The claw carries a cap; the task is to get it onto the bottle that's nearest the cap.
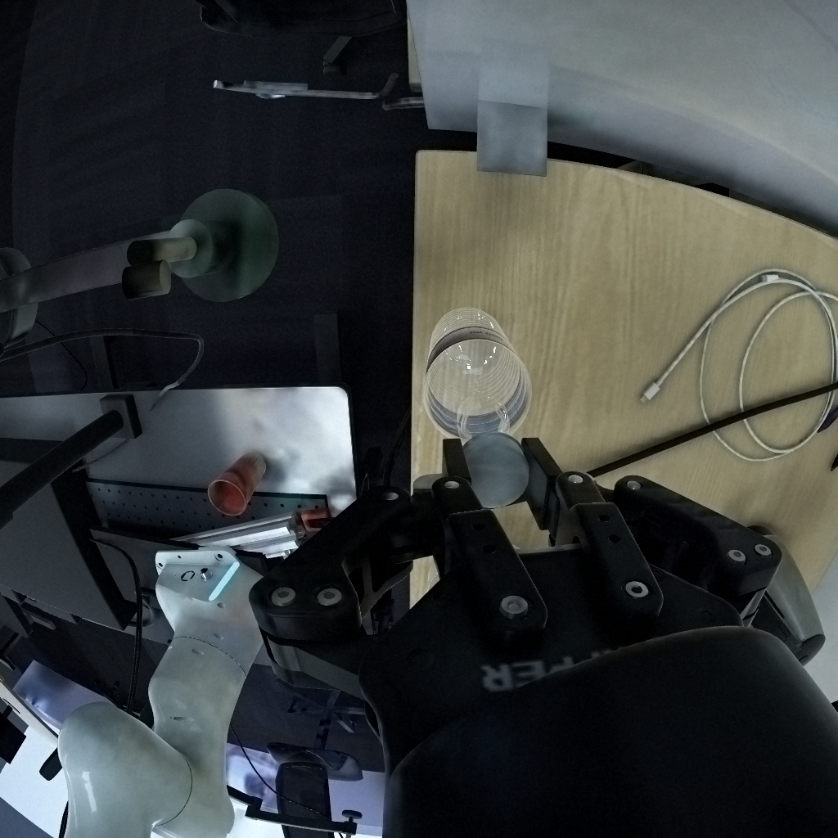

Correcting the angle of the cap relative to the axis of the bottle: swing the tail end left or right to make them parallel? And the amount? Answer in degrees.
left, 5 degrees
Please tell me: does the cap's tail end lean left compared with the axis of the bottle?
no
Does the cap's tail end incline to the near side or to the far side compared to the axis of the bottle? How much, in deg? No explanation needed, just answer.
near side, 3 degrees
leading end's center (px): x=490, y=465
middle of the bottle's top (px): x=484, y=427
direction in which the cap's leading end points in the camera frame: [-0.01, -0.34, 0.94]
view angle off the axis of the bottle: 25 degrees
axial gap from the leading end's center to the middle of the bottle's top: 36.0 mm
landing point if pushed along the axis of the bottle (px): x=484, y=428
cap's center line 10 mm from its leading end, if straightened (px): x=493, y=477
